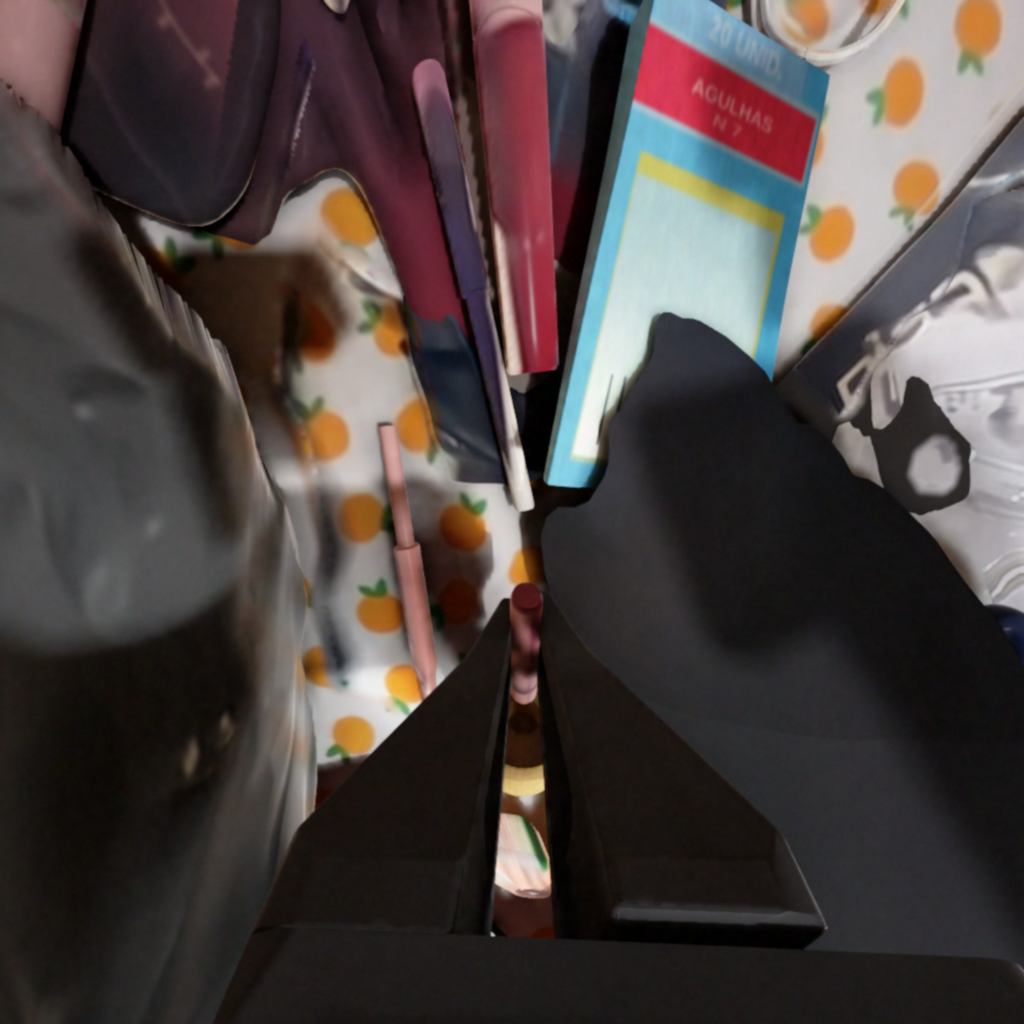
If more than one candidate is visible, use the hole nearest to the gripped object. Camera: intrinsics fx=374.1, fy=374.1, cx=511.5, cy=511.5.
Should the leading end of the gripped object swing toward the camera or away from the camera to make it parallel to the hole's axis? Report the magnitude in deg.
toward, 1 deg
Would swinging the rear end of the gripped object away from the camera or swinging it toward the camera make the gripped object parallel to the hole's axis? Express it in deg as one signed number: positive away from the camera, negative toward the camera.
+1
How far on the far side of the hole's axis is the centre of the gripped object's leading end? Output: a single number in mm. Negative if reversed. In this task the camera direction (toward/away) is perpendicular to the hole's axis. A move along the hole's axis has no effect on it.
+4.6
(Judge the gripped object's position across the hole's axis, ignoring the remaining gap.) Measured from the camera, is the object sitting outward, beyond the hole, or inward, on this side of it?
Outward
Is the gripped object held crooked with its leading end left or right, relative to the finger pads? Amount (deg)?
0 deg
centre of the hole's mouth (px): (523,714)
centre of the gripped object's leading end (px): (523,689)
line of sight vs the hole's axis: 25 deg
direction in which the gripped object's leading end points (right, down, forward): [0.00, 0.79, 0.61]
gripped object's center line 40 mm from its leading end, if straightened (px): (528,605)
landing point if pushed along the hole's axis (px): (522,699)
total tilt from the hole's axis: 2 deg
